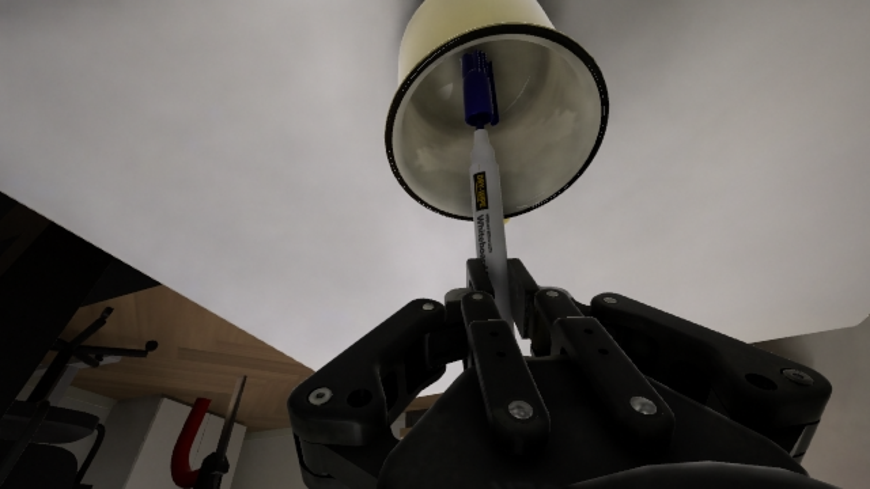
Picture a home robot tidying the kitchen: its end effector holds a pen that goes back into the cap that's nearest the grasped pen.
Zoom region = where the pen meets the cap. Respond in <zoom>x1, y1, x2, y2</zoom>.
<zoom>420, 90, 560, 230</zoom>
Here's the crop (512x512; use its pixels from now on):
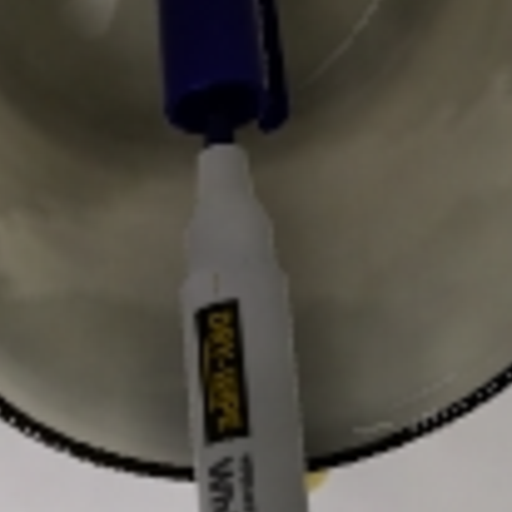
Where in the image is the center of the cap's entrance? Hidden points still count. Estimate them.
[216, 108]
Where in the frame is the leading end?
[217, 113]
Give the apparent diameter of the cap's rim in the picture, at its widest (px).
90 px
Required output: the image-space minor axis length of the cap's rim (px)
46 px
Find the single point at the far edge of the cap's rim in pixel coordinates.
[218, 130]
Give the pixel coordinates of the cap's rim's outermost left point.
[172, 114]
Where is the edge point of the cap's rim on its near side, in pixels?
[214, 84]
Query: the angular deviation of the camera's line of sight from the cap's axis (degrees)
60 deg
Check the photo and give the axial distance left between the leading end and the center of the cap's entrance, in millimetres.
0.8 mm
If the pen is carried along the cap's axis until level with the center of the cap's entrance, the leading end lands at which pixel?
[217, 108]
